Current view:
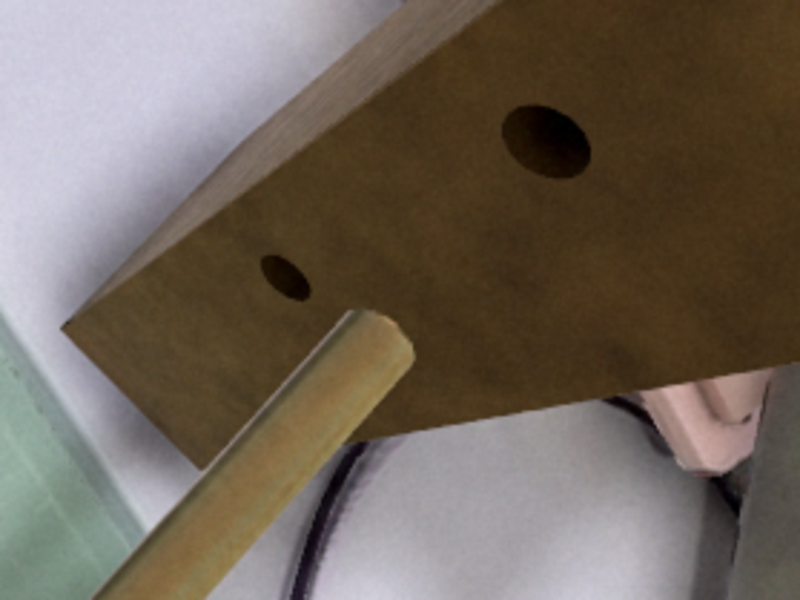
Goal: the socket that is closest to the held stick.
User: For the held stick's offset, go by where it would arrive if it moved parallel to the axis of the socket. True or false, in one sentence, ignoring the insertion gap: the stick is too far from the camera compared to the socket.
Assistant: False, it is not too far from the camera.
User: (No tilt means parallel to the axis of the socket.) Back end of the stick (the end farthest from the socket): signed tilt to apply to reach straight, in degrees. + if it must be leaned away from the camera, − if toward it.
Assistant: -4.4°
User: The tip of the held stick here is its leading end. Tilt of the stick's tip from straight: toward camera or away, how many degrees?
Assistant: Toward, 4.4°
